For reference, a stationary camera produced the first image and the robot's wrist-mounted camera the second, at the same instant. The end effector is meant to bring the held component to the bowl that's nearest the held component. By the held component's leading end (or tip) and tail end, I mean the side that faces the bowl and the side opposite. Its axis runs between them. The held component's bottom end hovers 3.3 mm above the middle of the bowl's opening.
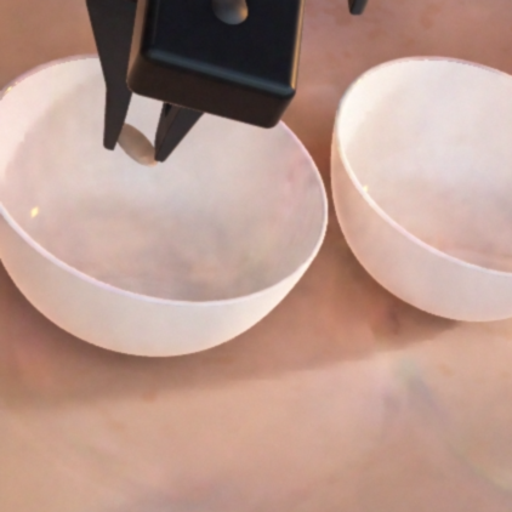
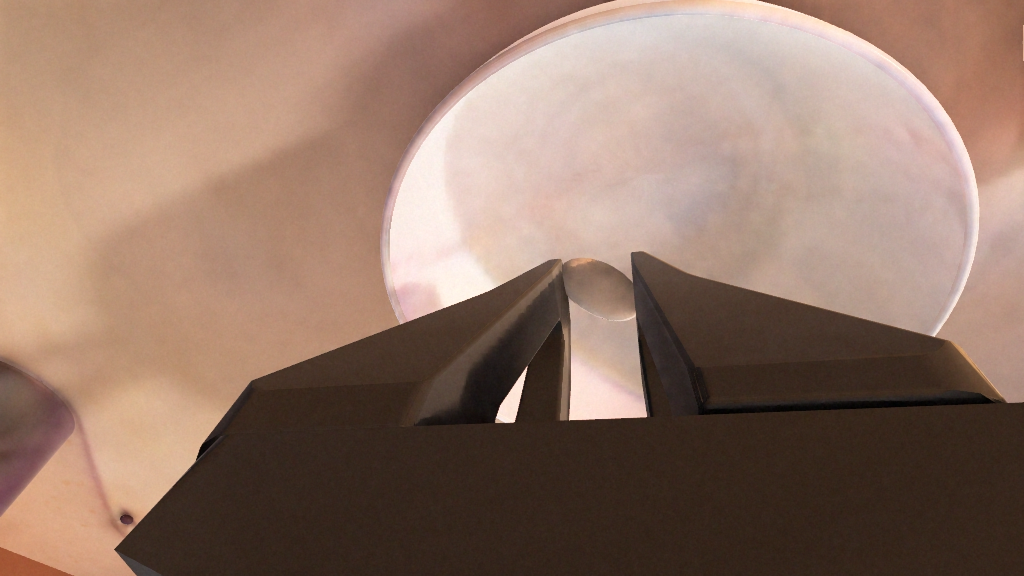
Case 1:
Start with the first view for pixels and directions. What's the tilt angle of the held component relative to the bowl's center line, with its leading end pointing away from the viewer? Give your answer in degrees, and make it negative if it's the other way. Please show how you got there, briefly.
If it were straight, the held component would be seen about 48° from end-on
It's seen about 49° from end-on
Its tail end leans 49 - 48 = 1° away from the viewer, so its leading end points toward the viewer
Answer: -1

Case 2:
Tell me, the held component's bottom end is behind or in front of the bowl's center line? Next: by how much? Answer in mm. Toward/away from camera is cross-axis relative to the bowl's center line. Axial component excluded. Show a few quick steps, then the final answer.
The first view: leading end at [134, 147], bowl at [160, 174]
The second view: leading end at [600, 287], bowl at [649, 299]
Let g be the gap along the axis, d the offset away from the first view's camera, and s the offset to the right in the first view
s ≈ -10.6 mm
In the first view it looks 6.1 mm out along the axis: 0.73 g + 0.68 d + 0.01 s = 6.1
In the second view it looks -3.0 mm out along the axis: 0.66 g - 0.74 d + 0.09 s = -3.0
Solving: g = 3.2 mm, d = 5.7 mm
Answer: Behind, 5.7 mm

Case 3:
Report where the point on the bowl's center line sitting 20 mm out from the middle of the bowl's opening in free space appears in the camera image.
[172, 132]

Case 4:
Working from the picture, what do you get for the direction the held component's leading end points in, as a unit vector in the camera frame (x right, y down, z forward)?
[-0.50, 0.57, 0.65]

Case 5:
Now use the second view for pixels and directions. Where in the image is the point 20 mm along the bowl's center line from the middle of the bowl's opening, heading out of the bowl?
[653, 369]

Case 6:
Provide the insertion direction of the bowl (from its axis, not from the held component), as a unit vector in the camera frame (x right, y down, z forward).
[0.14, -0.65, 0.75]

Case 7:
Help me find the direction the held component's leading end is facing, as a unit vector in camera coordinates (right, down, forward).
[0.03, -0.63, 0.78]

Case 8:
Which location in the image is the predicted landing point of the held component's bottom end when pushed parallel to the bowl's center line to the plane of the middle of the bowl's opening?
[600, 277]

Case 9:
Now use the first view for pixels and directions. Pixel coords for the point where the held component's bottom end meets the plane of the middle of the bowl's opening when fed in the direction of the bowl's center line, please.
[132, 153]

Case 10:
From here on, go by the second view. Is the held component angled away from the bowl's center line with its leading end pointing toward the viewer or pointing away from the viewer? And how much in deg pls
Away, 1°

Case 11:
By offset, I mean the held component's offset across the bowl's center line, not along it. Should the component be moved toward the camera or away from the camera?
away from the camera

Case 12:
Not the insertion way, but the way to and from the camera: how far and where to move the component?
6.2 mm farther from the camera
